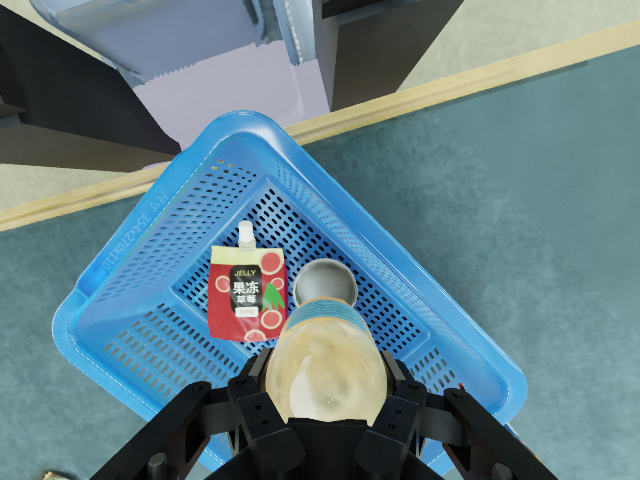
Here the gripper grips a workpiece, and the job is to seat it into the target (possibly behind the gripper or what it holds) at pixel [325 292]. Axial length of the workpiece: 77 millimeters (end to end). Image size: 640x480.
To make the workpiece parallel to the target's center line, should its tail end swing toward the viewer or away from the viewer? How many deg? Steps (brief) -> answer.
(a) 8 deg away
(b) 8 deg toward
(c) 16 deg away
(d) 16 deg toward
If it were straight, the workpiece would be seen about 31° from end-on
It's seen about 23° from end-on
Its tail end leans 31 - 23 = 8° toward the viewer, so its leading end points away from the viewer
Answer: a
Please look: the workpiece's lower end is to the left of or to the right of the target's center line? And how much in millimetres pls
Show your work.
Leading end at x=325, y=335, target at x=325, y=292
Gap along the axis ≈ 78.8 mm
Pushed straight in, it lands at x=325, y=295
Its miss has a component of 0.1 px to the right
Scale that way ≈ 0.93 px/mm
Offset = 0.1 / 0.93 = 0.1 mm
Answer: 0.1 mm right
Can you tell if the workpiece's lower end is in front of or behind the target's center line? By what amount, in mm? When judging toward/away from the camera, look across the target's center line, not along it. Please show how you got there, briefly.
Leading end at x=325, y=335, target at x=325, y=292
Gap along the axis ≈ 78.8 mm
Pushed straight in, it lands at x=325, y=295
Its miss has a component of 3.2 px away from the viewer
Scale that way ≈ 0.88 px/mm
Offset = 3.2 / 0.88 = 3.6 mm
Answer: 3.6 mm behind
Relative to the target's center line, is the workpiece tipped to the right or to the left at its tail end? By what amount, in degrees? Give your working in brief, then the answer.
Leading end at x=325, y=335
50 mm back along its center line: x=325, y=369
If it were straight, that would be at x=325, y=380
The difference has a component of 0.2 px to the right
At about 1.66 px/mm, that's 0.2 / 1.66 = 0.1 mm
Its tail end leans asin(0.1 / 50) = 0° that way
Answer: 0 deg
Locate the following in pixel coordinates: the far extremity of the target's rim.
x=325, y=320
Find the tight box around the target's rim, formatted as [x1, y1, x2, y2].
[295, 263, 354, 320]
